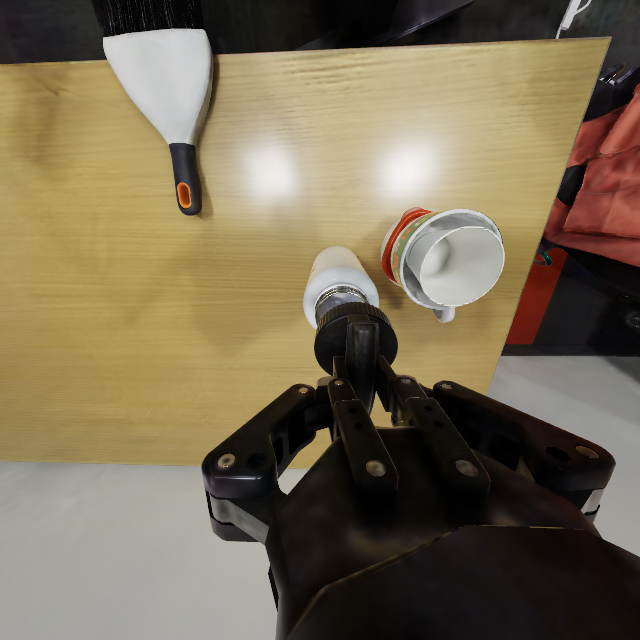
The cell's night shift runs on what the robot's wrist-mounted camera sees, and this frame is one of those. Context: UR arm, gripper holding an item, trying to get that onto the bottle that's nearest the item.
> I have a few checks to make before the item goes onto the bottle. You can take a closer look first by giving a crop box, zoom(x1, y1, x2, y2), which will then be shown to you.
zoom(250, 260, 430, 440)
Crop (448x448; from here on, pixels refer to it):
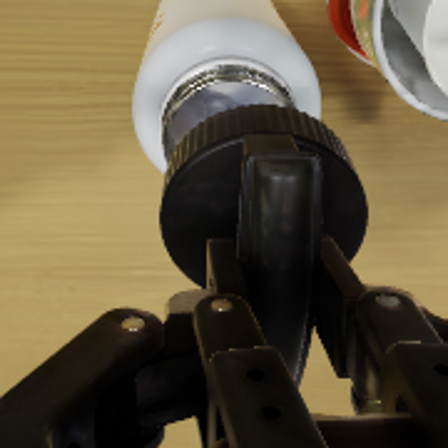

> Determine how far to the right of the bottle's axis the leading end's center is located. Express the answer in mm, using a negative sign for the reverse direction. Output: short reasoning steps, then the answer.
Leading end at (257, 189), bottle at (231, 143)
Gap along the axis ≈ 40.3 mm
Pushed straight on, it lands at (248, 144)
Its miss has a component of 17.1 px right
Scale that way ≈ 2.38 px/mm
Offset = 17.1 / 2.38 = 7.2 mm
Answer: +7.2

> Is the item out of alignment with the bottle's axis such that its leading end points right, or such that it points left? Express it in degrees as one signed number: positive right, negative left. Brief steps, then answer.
Leading end at (257, 189)
50 mm back along its center line: (270, 281)
If it were straight, that would be at (273, 272)
The difference has a component of 4.6 px left
At about 3.55 px/mm, that's 4.6 / 3.55 = 1.3 mm
Its tail end leans asin(1.3 / 50) = 1° that way, so its leading end points right
Answer: +1

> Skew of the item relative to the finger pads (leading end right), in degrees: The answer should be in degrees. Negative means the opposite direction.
+4

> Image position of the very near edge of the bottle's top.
(220, 77)

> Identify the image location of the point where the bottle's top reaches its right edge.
(301, 132)

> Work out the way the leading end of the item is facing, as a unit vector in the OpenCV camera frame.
[0.05, -0.47, 0.88]
